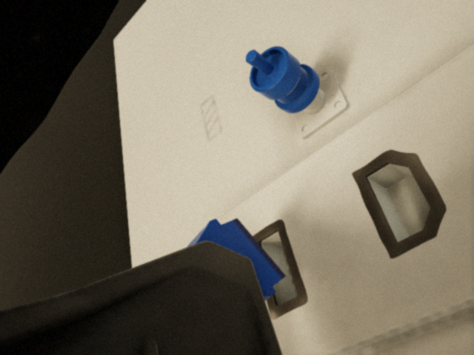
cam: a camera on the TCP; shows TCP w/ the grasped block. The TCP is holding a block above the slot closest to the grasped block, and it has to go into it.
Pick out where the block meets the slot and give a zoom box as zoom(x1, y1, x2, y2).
zoom(180, 205, 330, 355)
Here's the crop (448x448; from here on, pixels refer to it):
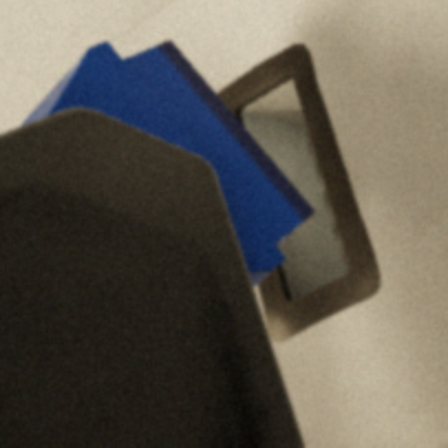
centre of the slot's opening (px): (289, 185)
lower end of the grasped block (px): (217, 147)
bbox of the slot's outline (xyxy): [233, 72, 352, 305]
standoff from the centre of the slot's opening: 13 mm
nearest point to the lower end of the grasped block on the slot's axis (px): (195, 163)
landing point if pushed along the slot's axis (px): (310, 170)
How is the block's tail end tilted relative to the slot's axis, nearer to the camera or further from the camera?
nearer
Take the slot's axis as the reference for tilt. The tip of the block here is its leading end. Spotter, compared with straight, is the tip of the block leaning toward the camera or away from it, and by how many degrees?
Away from the camera, 16.1°
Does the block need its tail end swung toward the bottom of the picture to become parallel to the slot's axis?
no
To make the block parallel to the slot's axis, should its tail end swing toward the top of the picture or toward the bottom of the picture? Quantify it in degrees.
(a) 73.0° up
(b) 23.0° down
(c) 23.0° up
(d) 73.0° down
c
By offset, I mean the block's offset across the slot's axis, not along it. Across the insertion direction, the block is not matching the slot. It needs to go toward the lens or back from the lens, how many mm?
Back from the lens, 2 mm.
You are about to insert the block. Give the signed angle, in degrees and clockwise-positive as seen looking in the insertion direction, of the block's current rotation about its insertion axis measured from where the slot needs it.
-11.3°
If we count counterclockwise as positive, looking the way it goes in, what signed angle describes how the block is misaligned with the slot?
11.3°
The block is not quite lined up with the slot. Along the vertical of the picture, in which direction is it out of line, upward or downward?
Upward
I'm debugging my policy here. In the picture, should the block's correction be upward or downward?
Downward
